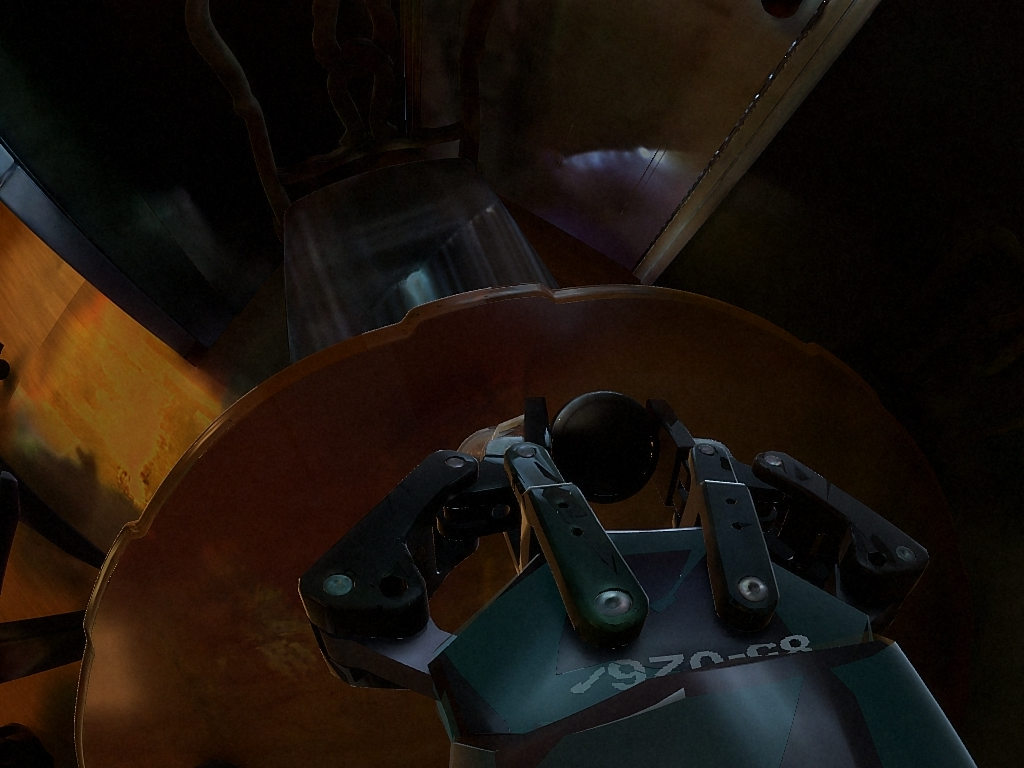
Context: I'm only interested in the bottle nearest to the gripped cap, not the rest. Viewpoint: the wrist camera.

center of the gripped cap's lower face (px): x=596, y=443
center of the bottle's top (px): x=525, y=450
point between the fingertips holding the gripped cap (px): x=592, y=422
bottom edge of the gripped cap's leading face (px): x=595, y=493
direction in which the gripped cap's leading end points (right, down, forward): [-0.02, 0.04, 1.00]
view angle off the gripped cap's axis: 12.4°
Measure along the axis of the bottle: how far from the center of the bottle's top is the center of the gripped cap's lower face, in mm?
Hard to tell when looking along the axis: about 18 to 38 mm. A look from the side would settle it.
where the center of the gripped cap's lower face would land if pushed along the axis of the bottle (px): x=573, y=455
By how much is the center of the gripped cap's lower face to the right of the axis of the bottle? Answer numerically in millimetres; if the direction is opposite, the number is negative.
19.4
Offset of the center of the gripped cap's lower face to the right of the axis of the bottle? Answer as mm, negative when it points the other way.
19.4
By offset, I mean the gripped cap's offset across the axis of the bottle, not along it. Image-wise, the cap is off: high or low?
Low
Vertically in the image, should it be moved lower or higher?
Higher
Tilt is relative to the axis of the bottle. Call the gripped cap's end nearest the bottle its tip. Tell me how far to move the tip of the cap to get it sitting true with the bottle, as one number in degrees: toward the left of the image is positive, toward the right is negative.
7.1°
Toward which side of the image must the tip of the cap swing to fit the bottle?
Left
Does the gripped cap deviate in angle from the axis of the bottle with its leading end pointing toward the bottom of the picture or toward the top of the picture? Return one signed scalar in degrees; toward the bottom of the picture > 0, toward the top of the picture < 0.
-14.6
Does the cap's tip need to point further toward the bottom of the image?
Yes
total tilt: 16.3°
